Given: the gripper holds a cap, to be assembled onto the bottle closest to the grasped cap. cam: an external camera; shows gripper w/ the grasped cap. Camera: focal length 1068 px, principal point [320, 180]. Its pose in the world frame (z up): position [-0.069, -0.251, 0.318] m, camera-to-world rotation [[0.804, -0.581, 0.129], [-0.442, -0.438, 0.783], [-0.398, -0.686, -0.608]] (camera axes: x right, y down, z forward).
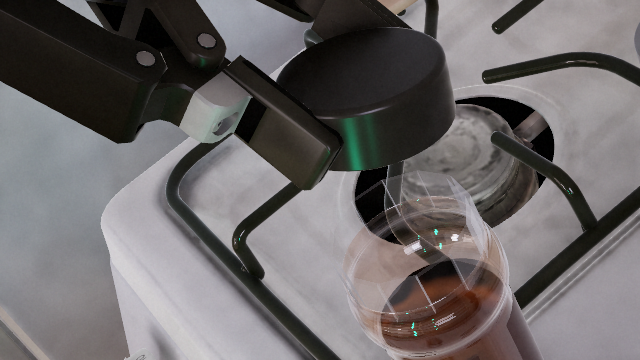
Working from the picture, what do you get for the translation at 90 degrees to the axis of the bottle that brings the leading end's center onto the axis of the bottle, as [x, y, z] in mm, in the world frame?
[-12.6, -23.0, 0.0]
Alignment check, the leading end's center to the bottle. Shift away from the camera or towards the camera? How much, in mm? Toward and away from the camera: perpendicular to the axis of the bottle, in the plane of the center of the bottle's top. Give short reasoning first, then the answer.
Leading end at [371, 123], bottle at [397, 226]
Gap along the axis ≈ 17.9 mm
Pushed straight on, it lands at [393, 165]
Its miss has a component of 55.8 px away from the camera
Scale that way ≈ 2.21 px/mm
Offset = 55.8 / 2.21 = 25.2 mm
Answer: 25.2 mm towards
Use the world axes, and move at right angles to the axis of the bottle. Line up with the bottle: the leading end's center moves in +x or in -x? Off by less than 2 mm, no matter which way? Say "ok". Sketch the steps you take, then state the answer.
Move right ≈ -7.0 mm, along [0.97, -0.23, 0.00]
Move away from the camera ≈ -25.3 mm, along [0.23, 0.97, 0.00]
x: -7.0 × 0.97 + -25.3 × 0.23 = -12.6 mm
Answer: -x
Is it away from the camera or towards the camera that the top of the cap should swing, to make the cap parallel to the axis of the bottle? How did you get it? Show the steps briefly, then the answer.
If it were straight, the cap would be seen about 54° from end-on
It's seen about 60° from end-on
Its top leans 60 - 54 = 6° away from the camera, so its leading end points towards the camera
Answer: Towards
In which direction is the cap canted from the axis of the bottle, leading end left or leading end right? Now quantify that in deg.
12° left
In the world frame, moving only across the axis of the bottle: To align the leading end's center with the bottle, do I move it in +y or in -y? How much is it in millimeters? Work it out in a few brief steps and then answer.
Move right ≈ -7.0 mm, along [0.97, -0.23, 0.00]
Move away from the camera ≈ -25.3 mm, along [0.23, 0.97, 0.00]
y: -7.0 × -0.23 + -25.3 × 0.97 = -22.9 mm
Answer: 22.9 mm -y
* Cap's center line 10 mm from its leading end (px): [364, 93]
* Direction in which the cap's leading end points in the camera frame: [0.22, 0.81, 0.54]
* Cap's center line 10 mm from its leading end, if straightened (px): [358, 98]
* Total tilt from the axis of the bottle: 13°
